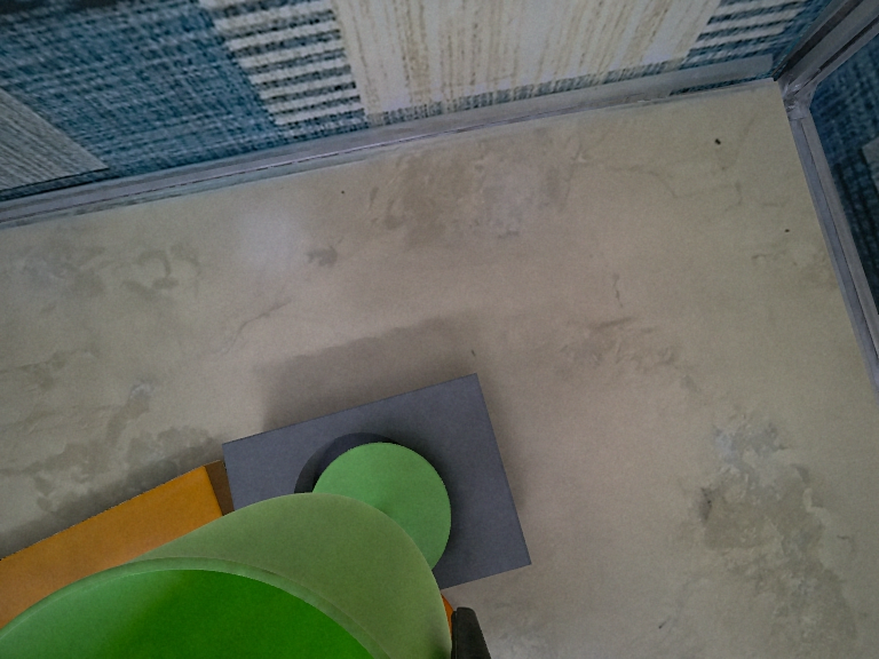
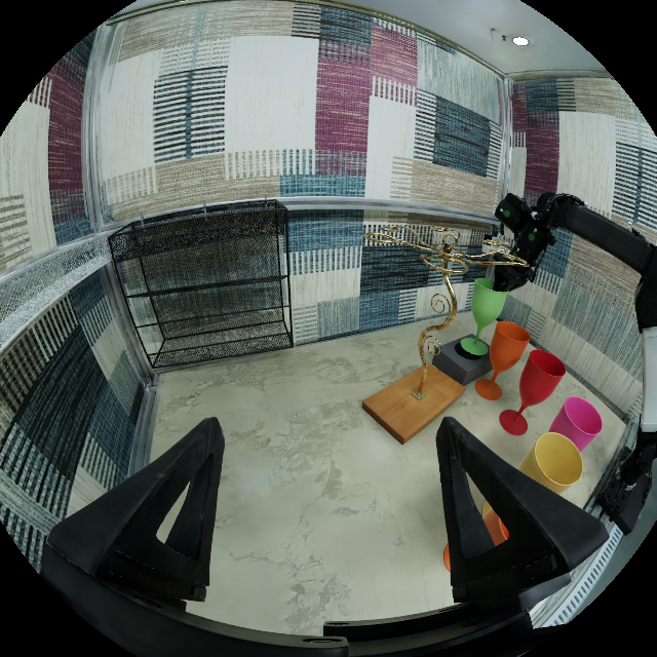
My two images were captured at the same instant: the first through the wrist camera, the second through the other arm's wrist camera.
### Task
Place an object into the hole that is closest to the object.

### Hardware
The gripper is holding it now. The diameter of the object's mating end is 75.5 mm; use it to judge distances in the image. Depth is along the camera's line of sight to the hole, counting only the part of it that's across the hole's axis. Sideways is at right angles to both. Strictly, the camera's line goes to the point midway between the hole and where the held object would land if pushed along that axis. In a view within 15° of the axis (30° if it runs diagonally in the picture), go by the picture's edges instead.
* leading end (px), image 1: (379, 515)
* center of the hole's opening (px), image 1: (361, 503)
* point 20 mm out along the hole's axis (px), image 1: (352, 514)
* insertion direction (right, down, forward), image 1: [0.03, 0.13, 0.99]
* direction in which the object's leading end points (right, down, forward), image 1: [0.03, 0.15, 0.99]
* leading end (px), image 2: (474, 346)
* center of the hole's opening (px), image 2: (468, 350)
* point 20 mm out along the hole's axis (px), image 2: (470, 344)
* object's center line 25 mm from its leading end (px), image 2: (476, 338)
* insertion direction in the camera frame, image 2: [0.00, 0.86, 0.52]
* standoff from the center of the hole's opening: 0.013 m
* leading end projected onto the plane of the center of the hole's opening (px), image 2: (472, 350)
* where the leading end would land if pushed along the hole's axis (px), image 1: (383, 508)
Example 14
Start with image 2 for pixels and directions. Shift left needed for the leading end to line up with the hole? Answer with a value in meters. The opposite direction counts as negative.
+0.011
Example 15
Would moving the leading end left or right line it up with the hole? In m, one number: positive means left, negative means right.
+0.011
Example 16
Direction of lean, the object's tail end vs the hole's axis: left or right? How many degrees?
0 degrees
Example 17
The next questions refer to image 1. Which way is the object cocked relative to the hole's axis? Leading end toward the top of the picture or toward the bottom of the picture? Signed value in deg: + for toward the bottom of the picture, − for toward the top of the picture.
+1
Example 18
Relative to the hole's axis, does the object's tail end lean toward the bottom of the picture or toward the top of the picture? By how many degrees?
1 degree up
